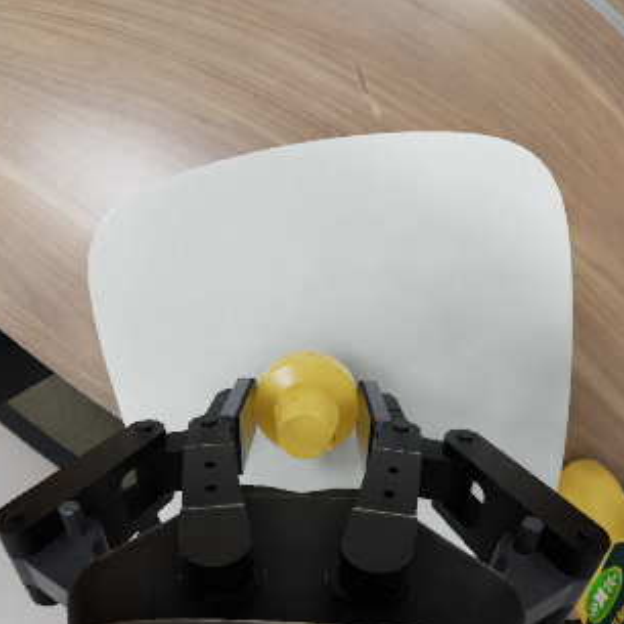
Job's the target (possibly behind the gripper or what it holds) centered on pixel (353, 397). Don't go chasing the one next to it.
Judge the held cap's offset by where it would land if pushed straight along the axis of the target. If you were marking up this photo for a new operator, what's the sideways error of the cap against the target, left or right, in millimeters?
Left, 19.2 mm

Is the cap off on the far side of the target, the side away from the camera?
No

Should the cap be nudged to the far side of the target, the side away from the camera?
Yes

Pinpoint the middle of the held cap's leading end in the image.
[307, 398]

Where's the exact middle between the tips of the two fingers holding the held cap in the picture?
[306, 407]

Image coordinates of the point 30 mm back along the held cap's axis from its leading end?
[304, 433]

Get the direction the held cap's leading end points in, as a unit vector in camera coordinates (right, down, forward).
[0.04, -0.30, 0.95]

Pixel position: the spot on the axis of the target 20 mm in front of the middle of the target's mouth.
[357, 417]

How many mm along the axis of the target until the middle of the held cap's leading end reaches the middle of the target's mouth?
5.9 mm

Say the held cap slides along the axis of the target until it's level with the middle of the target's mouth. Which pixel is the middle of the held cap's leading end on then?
[307, 393]
